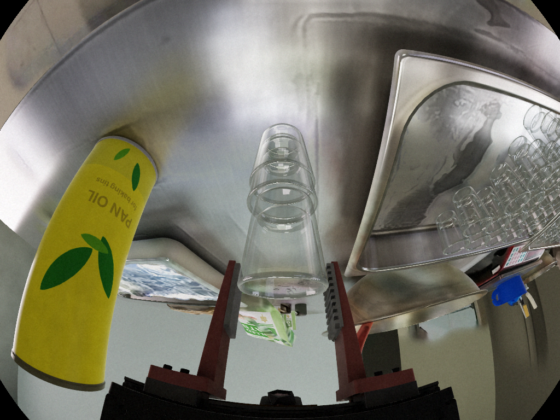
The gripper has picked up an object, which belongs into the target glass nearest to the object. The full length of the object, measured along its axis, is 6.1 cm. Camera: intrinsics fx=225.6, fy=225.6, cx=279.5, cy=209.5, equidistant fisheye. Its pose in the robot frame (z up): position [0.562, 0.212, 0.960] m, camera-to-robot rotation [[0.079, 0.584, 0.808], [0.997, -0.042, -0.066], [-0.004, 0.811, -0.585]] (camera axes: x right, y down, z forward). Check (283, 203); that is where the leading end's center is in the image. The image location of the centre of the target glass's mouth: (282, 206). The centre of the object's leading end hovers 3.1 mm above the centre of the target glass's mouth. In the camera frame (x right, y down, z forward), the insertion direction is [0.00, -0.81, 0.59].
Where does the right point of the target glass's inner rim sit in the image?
(315, 206)
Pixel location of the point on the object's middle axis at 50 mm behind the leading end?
(283, 273)
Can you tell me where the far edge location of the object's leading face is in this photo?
(283, 219)
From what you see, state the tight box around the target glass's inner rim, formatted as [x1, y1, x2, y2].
[249, 184, 315, 223]
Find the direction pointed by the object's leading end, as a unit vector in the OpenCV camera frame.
[0.01, -0.82, 0.57]
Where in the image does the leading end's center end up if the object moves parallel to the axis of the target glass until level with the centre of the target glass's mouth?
(283, 200)
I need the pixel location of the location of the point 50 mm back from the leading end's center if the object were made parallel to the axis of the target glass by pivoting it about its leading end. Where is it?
(283, 273)
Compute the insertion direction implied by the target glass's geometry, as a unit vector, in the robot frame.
[0.00, 0.00, -1.00]
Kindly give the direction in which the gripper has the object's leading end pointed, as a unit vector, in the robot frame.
[-0.02, 0.01, -1.00]
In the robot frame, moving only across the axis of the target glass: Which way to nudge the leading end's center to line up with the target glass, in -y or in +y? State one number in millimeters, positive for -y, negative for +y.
+1.2
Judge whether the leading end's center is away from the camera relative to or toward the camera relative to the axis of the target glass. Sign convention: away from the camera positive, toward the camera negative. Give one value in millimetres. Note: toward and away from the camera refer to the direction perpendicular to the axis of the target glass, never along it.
-6.9
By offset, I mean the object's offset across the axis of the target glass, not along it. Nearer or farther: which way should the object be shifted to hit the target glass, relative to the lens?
Farther
